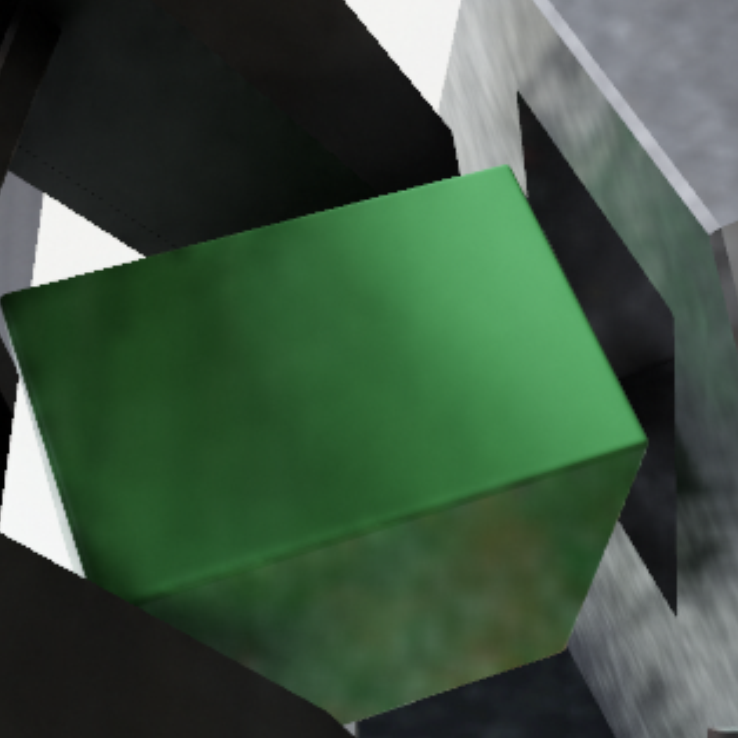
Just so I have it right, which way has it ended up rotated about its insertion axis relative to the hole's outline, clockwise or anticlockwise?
Clockwise
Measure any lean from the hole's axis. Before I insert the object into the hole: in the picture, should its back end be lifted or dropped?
Dropped
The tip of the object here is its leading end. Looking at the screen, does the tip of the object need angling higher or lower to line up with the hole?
Higher
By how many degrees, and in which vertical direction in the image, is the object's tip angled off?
5° down
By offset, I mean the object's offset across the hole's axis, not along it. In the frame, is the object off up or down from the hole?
down
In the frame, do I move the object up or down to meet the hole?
up
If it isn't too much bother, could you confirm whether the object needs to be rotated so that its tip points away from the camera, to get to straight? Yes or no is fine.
No
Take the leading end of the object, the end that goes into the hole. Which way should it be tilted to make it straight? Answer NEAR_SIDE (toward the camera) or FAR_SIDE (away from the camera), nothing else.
NEAR_SIDE
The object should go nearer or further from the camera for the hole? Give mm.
Nearer, 3.0 mm.
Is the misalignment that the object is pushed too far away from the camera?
Yes
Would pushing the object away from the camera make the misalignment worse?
Yes
